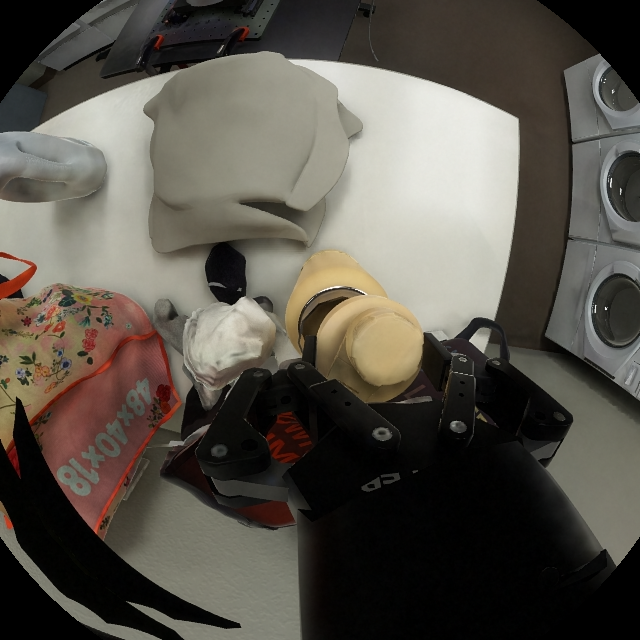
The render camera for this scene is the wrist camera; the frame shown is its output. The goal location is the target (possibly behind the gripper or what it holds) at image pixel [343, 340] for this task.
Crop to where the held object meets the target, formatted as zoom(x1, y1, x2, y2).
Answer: zoom(230, 180, 490, 440)
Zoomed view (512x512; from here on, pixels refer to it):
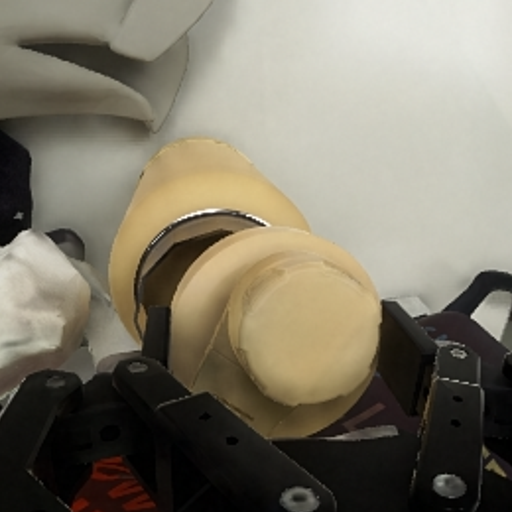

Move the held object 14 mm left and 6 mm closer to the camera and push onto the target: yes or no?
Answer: No. Tilt the held object's rear end 3.8° left and 8.0° farther from the camera, pivoting on its leading end. Then make that move, and push it straight on.

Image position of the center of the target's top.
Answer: [223, 316]

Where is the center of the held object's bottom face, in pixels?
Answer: [268, 326]

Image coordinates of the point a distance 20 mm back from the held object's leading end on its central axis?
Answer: [280, 344]

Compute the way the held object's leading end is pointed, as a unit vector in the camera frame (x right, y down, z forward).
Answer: [-0.02, -0.18, 0.98]

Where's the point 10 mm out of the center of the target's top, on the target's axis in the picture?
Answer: [225, 328]

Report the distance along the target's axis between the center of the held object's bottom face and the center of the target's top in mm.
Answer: 6 mm

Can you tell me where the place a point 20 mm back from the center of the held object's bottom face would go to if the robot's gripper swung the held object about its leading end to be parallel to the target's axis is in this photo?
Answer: [278, 353]

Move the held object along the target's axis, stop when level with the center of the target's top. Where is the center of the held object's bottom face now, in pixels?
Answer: [266, 319]
